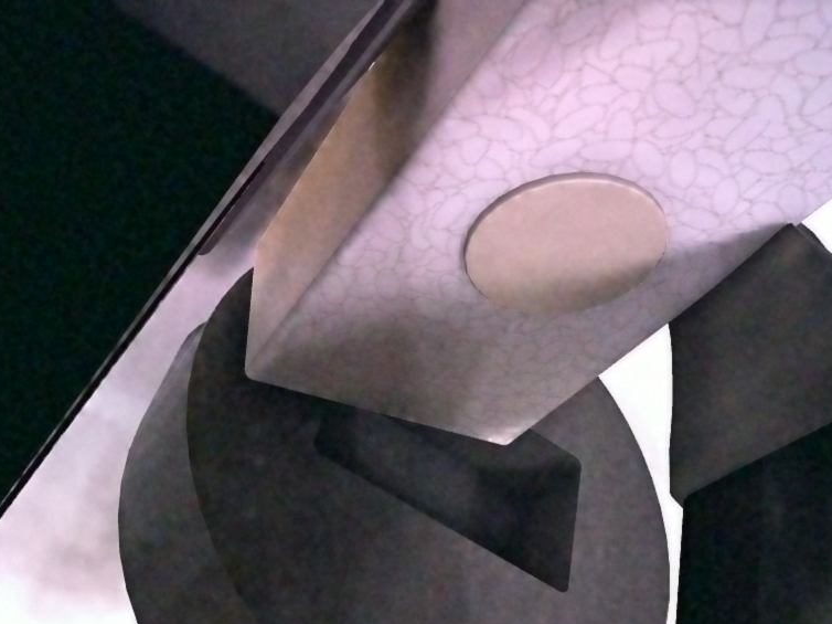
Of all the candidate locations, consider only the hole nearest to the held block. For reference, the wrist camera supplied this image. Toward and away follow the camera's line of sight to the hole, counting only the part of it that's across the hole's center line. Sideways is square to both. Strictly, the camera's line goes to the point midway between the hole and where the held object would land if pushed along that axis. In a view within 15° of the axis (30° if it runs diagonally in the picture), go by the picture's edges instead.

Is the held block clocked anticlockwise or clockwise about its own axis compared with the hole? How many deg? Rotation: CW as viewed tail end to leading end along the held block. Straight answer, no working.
Anticlockwise, 19°

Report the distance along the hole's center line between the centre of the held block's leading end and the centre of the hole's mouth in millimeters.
4.0 mm

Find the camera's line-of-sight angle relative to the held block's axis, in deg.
45°

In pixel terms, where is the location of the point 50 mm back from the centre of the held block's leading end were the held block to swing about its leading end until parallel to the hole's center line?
(659, 56)

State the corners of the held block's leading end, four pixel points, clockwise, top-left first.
(253, 244), (491, 324), (507, 450), (240, 380)

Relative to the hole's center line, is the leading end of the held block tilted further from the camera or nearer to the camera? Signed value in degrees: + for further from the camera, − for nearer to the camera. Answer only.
1

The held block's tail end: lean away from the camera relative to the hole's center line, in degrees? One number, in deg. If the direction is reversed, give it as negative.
-1

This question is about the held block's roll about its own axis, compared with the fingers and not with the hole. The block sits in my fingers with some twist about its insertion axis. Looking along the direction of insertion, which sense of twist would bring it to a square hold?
Clockwise

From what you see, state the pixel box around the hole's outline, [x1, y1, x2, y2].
[310, 323, 582, 596]

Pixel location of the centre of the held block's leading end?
(382, 349)

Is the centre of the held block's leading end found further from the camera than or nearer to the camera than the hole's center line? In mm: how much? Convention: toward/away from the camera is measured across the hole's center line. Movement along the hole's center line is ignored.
Nearer, 1.7 mm

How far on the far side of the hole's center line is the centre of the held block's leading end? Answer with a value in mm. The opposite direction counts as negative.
-1.7

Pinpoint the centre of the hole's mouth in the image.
(460, 455)

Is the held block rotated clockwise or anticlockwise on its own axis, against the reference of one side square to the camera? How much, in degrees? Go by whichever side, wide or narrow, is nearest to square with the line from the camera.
Anticlockwise, 35°
